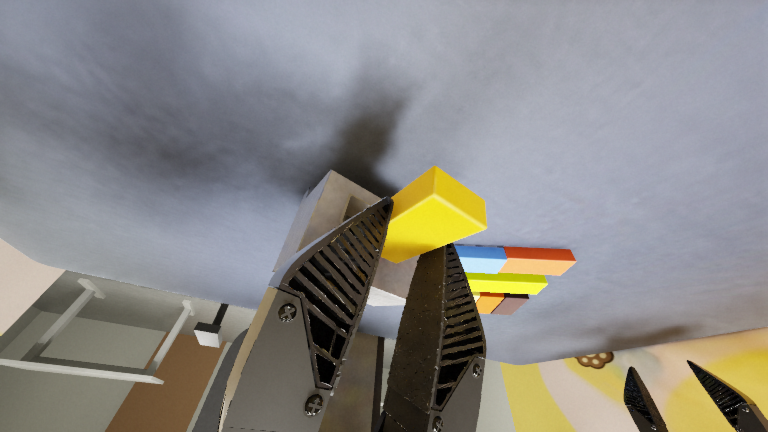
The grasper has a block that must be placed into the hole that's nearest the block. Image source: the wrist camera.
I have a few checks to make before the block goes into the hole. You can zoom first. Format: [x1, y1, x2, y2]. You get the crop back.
[270, 90, 530, 350]
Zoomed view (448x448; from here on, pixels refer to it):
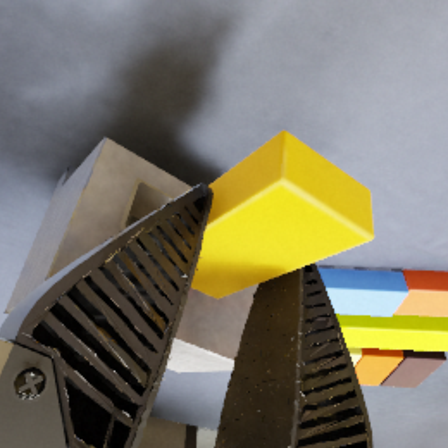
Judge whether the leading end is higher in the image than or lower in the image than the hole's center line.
lower
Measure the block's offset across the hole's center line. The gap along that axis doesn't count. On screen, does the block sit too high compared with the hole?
No
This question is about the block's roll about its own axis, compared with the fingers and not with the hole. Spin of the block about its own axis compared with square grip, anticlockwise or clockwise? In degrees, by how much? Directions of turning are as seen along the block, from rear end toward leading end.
anticlockwise, 1°
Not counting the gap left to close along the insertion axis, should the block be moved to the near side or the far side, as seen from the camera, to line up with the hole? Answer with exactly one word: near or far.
far
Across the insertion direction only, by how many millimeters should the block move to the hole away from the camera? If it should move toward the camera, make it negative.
+12.0 mm
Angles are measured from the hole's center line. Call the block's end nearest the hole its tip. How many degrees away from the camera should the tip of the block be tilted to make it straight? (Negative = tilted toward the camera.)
2°
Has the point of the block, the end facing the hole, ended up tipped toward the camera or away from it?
Toward the camera
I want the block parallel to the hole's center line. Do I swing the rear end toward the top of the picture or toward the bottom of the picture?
down
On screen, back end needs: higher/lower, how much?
Lower, 4°
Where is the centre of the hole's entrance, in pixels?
(172, 224)
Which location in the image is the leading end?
(185, 263)
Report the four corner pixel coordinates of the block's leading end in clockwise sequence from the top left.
(152, 226), (223, 261), (217, 300), (141, 266)
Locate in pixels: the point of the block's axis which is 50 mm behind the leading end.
(304, 199)
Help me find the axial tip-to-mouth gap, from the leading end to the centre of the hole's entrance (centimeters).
1.32 cm
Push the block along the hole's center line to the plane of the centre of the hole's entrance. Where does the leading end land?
(164, 272)
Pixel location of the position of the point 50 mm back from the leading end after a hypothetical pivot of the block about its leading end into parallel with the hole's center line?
(308, 214)
